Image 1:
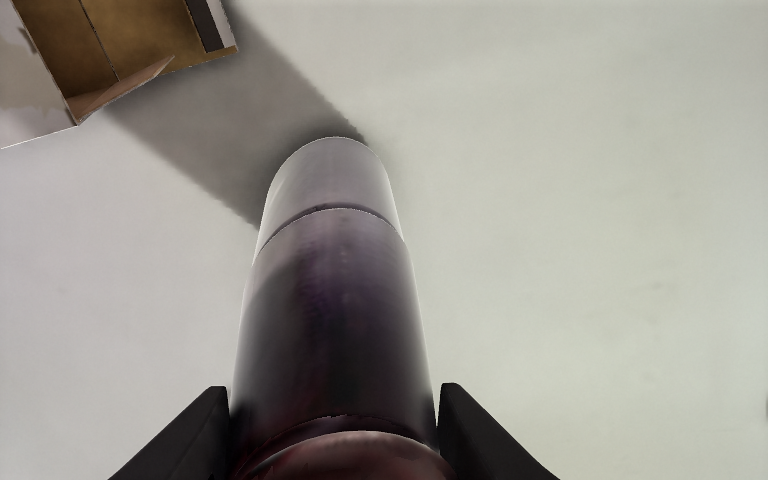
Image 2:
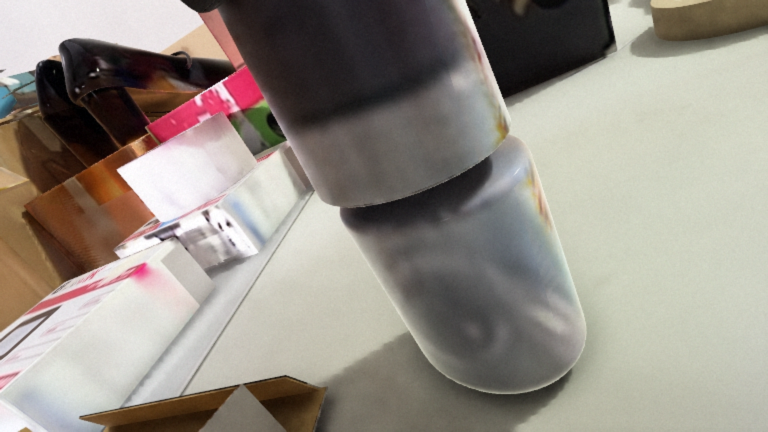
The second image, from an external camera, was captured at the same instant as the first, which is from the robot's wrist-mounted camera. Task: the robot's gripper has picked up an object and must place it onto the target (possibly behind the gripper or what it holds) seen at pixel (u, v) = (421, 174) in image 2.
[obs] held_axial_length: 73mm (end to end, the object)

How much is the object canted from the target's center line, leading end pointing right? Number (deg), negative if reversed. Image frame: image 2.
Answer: -1

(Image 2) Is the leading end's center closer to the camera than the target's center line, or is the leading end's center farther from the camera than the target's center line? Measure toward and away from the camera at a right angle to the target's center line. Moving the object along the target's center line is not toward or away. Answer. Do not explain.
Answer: farther

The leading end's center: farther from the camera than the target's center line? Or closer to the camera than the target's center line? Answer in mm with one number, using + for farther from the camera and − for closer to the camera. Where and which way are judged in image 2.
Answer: 1.0
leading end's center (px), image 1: (328, 298)
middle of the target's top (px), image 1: (328, 292)
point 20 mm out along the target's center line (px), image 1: (328, 343)
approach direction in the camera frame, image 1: [-0.08, -0.48, 0.87]
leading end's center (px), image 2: (404, 155)
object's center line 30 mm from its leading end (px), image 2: (338, 18)
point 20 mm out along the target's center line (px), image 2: (380, 91)
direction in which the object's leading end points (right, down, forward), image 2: [0.43, 0.80, 0.41]
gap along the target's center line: 5.4 mm
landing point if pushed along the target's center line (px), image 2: (414, 176)
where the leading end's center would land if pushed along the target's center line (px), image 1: (328, 286)
